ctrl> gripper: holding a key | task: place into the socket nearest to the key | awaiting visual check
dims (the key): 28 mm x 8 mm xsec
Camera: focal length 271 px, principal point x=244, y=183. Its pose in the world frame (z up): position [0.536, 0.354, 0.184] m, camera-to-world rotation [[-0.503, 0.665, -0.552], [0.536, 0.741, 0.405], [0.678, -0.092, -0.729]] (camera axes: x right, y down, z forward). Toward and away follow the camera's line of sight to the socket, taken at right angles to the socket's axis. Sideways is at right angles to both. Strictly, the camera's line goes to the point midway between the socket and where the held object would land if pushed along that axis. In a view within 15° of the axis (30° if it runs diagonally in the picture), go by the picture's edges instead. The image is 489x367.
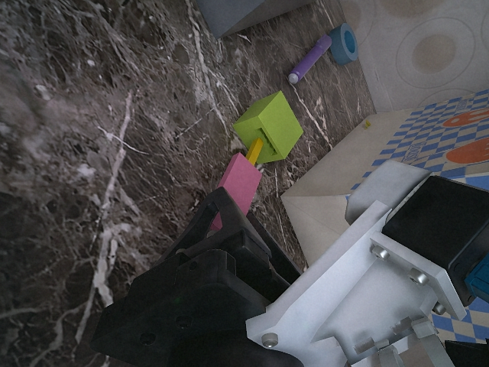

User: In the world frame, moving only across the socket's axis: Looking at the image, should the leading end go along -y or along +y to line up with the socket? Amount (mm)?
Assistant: +y, 5 mm
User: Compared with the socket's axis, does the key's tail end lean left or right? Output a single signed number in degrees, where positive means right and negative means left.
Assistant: 11
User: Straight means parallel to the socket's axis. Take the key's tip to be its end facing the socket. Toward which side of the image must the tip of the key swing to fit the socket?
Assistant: Right
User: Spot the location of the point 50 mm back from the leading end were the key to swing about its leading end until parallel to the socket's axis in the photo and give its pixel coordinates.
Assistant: x=229, y=176
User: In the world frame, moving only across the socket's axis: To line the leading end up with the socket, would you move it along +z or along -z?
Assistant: +z
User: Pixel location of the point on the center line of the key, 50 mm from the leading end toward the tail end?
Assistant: x=240, y=182
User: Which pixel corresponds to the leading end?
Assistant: x=259, y=139
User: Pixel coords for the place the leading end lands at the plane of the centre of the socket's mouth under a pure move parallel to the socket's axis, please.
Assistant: x=260, y=138
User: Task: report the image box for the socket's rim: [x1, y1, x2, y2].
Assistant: [254, 127, 277, 155]
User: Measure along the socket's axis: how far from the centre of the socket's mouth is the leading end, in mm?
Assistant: 1 mm
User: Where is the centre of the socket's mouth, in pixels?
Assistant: x=266, y=142
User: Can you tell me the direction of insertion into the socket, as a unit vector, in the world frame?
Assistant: [-1.00, 0.00, 0.00]
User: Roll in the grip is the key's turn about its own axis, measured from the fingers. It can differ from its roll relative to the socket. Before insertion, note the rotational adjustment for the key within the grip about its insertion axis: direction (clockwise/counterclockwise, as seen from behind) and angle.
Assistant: Clockwise, 6°
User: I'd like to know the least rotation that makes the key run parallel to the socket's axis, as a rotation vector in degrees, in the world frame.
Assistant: [0, 8, -9]
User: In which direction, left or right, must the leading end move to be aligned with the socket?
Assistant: right
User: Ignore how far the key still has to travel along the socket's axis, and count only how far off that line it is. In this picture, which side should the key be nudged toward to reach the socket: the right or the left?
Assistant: It should be nudged toward the right.
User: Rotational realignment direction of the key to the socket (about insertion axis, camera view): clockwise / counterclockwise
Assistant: clockwise
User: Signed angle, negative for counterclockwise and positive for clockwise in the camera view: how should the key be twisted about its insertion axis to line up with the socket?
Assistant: 6°
